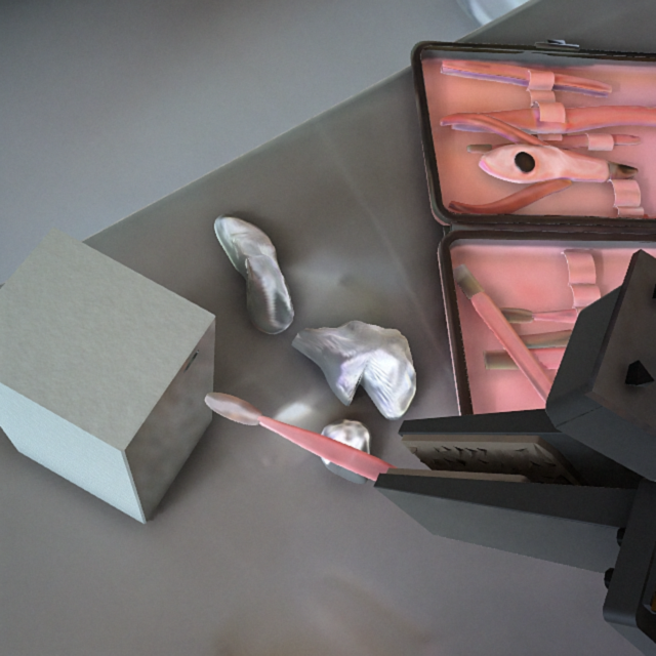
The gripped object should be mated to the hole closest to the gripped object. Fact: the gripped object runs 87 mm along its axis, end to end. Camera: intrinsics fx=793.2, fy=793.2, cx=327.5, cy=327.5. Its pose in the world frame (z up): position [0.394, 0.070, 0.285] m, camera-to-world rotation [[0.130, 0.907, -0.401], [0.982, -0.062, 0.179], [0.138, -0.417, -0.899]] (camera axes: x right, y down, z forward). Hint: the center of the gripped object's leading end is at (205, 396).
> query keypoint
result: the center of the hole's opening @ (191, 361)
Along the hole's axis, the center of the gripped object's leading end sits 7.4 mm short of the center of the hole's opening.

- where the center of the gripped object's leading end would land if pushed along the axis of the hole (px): (183, 384)

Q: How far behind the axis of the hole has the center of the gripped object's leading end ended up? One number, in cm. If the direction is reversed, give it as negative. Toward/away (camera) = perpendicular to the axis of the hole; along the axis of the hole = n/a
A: 0.54

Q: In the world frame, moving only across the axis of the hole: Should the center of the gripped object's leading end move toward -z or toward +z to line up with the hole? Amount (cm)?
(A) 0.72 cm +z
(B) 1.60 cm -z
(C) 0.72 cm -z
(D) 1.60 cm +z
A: A
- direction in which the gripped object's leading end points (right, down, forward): [-0.92, -0.38, 0.01]
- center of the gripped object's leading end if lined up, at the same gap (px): (214, 374)

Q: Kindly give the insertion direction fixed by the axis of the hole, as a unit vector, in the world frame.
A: [-0.58, -0.82, 0.00]

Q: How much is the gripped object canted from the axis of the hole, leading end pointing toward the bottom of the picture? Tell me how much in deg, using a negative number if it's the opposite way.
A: 6.3

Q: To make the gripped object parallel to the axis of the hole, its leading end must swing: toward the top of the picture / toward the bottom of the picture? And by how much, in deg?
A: up, 6.3°
